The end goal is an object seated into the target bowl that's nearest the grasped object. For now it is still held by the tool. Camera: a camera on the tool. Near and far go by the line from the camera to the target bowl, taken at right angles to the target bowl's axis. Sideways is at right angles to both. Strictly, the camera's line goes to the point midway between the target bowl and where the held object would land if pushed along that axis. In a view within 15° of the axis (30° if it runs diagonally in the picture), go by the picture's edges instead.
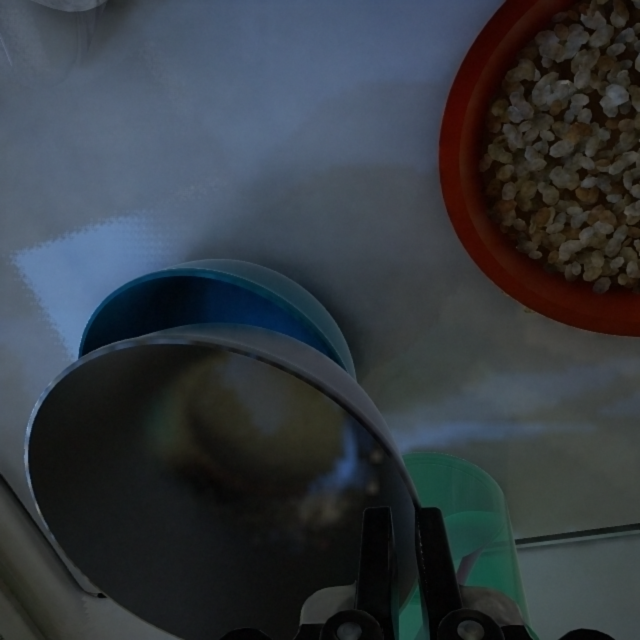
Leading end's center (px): (262, 423)
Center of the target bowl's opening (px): (211, 408)
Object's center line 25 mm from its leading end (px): (240, 466)
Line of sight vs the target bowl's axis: 41°
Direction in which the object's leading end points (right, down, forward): [0.20, -0.40, 0.90]
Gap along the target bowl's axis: 3.0 mm
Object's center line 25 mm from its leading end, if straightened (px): (238, 466)
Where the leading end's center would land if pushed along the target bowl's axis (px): (265, 418)
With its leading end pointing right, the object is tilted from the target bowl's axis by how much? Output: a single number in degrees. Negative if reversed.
-1
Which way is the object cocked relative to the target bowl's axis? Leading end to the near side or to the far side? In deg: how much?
1° to the far side
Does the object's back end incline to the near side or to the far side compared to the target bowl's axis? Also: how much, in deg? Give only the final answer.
1° to the near side
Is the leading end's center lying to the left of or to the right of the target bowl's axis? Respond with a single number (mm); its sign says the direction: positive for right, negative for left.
18.9
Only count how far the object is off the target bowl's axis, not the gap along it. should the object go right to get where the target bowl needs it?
no
